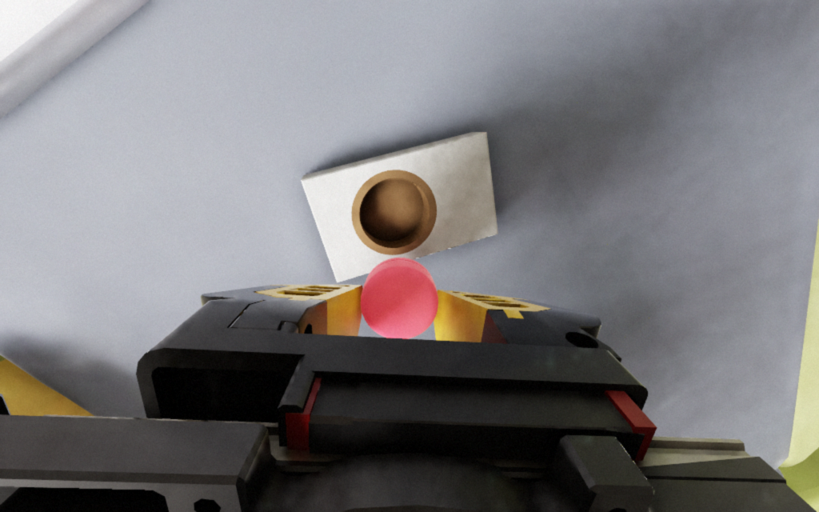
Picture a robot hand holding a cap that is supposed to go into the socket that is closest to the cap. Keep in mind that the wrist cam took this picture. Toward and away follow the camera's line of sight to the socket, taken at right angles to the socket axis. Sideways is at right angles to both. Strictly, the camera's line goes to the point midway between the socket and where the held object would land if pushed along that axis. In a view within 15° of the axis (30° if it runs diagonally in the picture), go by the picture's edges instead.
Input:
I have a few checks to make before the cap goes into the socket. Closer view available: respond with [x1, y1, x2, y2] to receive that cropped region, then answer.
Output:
[260, 130, 540, 410]
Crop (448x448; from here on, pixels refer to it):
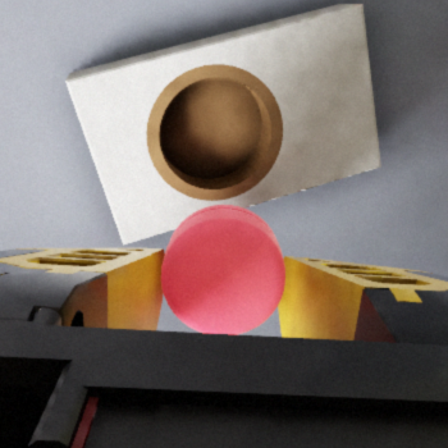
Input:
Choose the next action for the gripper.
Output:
Swing the cap's rear end 6.8 degrees to the right and 11.9 degrees further from the camera, pivoting on its leading end. Shift the cap 15.5 mm to the right and 26.7 mm nearer to the camera. Then push it straight in.
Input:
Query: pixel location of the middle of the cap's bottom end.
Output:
[223, 258]
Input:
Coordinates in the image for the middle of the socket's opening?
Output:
[216, 135]
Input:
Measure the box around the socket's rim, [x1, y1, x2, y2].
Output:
[159, 77, 271, 189]
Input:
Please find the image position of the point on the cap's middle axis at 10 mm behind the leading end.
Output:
[223, 272]
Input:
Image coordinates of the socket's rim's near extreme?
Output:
[189, 85]
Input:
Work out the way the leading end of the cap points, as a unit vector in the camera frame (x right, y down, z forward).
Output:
[-0.03, -0.24, 0.97]
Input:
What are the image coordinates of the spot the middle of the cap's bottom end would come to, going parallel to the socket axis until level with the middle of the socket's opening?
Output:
[213, 235]
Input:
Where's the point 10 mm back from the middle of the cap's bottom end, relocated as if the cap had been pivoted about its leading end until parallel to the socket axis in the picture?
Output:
[231, 276]
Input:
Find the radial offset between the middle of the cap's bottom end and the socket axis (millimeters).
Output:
30.8
